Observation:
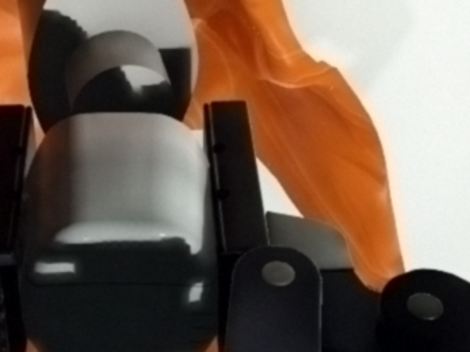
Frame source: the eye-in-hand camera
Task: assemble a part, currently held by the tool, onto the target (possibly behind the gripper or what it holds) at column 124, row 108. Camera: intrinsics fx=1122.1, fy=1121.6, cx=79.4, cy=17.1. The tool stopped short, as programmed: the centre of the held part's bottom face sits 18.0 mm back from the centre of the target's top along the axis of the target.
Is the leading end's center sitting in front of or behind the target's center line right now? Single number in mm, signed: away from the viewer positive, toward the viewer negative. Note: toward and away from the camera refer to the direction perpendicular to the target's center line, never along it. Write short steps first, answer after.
Leading end at (120, 201), target at (124, 108)
Gap along the axis ≈ 18.0 mm
Pushed straight on, it lands at (103, 134)
Its miss has a component of 19.7 px away from the viewer
Scale that way ≈ 4.6 px/mm
Offset = 19.7 / 4.6 = 4.3 mm
Final answer: 4.3

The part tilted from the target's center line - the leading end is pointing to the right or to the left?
right

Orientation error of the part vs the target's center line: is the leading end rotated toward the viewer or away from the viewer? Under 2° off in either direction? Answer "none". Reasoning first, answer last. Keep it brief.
Leading end at (120, 201)
20 mm back along its center line: (121, 313)
If it were straight, that would be at (142, 290)
The difference has a component of 20.3 px away from the viewer
At about 4.86 px/mm, that's 20.3 / 4.86 = 4.2 mm
Its rear end leans asin(4.2 / 20) = 12° that way, so its leading end points toward the viewer
Final answer: toward

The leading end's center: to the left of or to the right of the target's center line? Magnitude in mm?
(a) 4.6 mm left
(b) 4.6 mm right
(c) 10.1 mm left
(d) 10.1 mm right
a

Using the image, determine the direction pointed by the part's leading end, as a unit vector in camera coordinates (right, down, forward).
[0.02, -0.71, 0.70]

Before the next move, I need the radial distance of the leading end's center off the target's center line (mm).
6.3 mm
